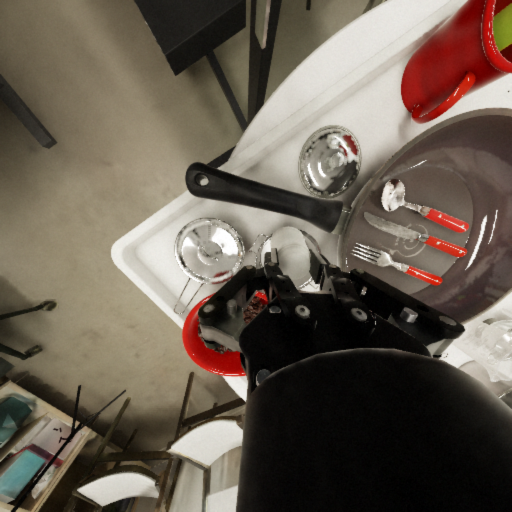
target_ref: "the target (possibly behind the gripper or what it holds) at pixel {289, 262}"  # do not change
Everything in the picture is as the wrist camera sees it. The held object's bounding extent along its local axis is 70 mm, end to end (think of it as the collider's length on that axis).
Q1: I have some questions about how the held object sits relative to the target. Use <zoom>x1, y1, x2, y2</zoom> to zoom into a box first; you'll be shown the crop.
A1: <zoom>190, 160, 390, 360</zoom>
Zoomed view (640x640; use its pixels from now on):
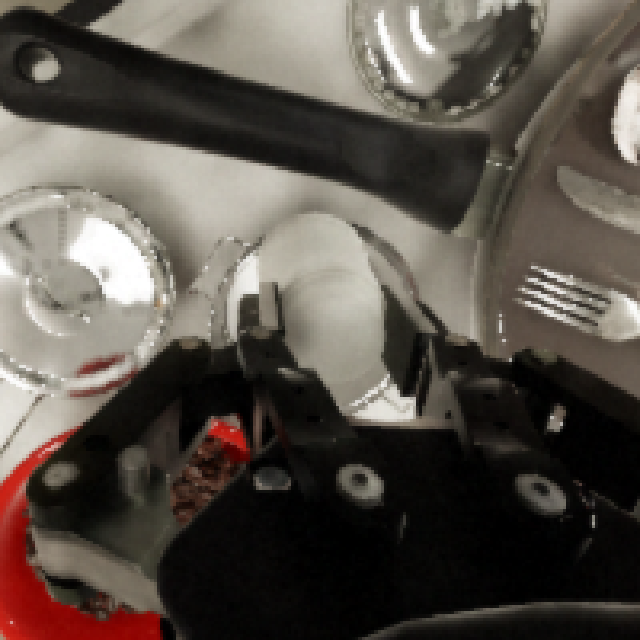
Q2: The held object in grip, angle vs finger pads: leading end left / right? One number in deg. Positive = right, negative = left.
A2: 1
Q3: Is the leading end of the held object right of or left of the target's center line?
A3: Left
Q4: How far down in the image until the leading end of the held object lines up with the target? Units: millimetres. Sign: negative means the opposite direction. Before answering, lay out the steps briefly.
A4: Leading end at (310, 265), target at (316, 329)
Gap along the axis ≈ 6.6 mm
Pushed straight in, it lands at (306, 262)
Its miss has a component of 67.0 px up in the image
Scale that way ≈ 2.15 px/mm
Offset = 67.0 / 2.15 = 31.2 mm
Answer: 31.2
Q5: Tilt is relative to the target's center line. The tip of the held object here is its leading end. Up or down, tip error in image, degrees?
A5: Up 10°
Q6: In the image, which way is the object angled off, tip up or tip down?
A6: Tip up
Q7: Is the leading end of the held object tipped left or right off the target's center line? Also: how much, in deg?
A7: 8° right
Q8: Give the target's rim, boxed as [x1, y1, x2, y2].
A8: [212, 223, 418, 422]
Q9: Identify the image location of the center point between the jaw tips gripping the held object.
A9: (322, 308)
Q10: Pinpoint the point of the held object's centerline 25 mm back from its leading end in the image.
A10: (318, 288)
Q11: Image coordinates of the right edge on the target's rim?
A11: (418, 326)
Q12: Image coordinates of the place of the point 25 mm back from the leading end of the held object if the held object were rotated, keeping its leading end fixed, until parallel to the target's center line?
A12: (328, 278)
